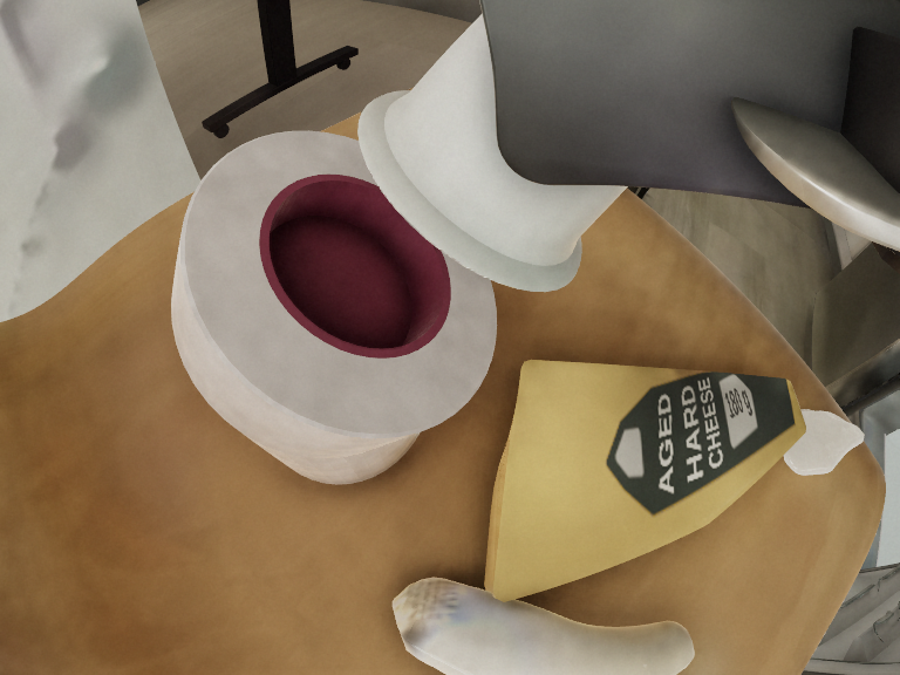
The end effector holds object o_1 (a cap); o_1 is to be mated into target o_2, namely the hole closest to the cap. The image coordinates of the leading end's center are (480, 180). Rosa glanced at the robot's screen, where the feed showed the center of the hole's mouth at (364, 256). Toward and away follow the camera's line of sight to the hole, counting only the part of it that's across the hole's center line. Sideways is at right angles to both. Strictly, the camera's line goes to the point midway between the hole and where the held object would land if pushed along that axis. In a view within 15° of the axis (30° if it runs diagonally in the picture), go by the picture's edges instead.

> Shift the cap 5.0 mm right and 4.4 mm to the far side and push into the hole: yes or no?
No. That move goes the wrong way. Swing the cap's rear end 5° right, pivoting on its leading end. Move the cap 5.0 mm left and 4.4 mm to the far side. Then guide it straight in.
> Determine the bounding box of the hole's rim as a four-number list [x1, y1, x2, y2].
[269, 181, 443, 347]
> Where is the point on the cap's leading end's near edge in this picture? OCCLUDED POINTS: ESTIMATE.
(425, 243)
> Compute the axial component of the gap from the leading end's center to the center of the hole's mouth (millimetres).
33.1
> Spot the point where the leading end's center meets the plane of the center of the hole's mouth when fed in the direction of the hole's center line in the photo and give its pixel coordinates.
(371, 285)
